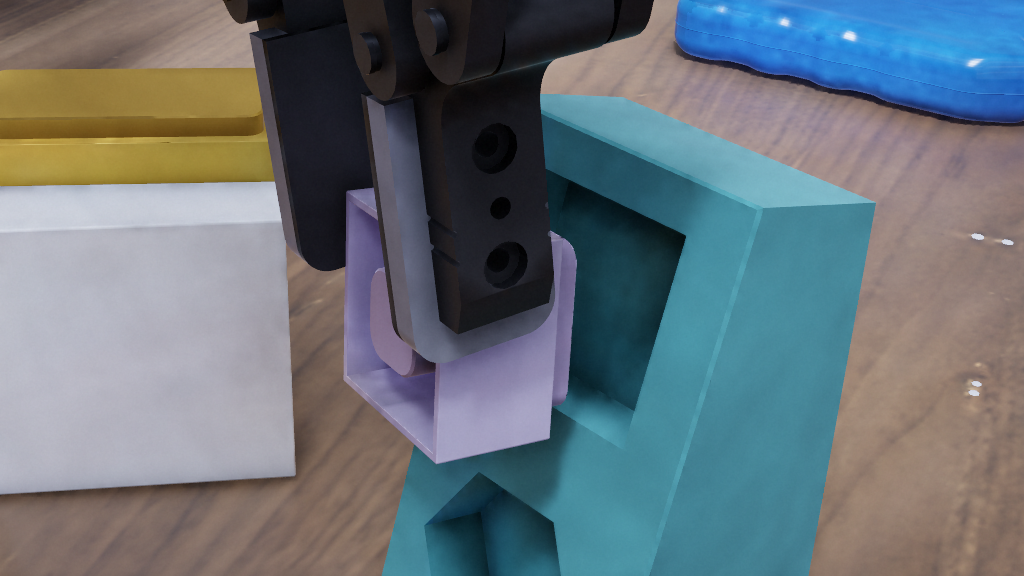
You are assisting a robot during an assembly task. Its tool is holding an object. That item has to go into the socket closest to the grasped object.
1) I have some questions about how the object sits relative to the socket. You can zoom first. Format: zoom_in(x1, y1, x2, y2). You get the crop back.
zoom_in(270, 10, 830, 570)
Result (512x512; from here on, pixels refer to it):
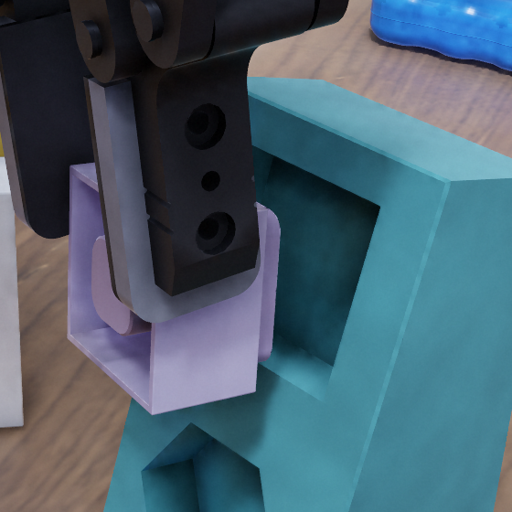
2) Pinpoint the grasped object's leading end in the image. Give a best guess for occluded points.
(235, 265)
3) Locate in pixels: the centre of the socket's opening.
(273, 264)
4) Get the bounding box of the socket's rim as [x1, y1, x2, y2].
[180, 133, 380, 402]
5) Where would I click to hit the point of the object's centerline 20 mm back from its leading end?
(130, 282)
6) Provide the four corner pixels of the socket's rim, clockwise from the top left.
(227, 133), (380, 206), (322, 402), (180, 315)
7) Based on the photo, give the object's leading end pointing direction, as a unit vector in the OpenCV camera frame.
[0.86, -0.14, 0.49]
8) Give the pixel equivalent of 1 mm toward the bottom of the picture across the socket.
5.8
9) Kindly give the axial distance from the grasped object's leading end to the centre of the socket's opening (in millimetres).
7.3 mm
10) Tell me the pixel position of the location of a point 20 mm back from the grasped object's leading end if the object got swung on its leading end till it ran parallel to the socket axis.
(150, 274)
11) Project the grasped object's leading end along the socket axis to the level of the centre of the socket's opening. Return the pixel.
(263, 262)
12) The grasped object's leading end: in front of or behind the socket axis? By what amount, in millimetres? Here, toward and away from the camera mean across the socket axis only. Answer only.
behind, 2.4 mm
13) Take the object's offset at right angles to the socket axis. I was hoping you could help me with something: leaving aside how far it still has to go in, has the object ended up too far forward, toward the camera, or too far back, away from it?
back
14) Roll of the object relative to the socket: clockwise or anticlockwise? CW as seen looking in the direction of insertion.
anticlockwise
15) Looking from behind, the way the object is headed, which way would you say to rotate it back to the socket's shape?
Clockwise.
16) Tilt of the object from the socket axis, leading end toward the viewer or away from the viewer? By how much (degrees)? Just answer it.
toward, 17 degrees
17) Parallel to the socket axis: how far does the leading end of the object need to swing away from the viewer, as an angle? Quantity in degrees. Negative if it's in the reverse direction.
17
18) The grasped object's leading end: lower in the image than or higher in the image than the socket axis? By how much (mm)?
higher, 0.6 mm
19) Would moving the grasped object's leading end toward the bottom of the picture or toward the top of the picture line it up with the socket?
down
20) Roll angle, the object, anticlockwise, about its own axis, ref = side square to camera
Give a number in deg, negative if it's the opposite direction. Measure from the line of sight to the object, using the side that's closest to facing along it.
-25
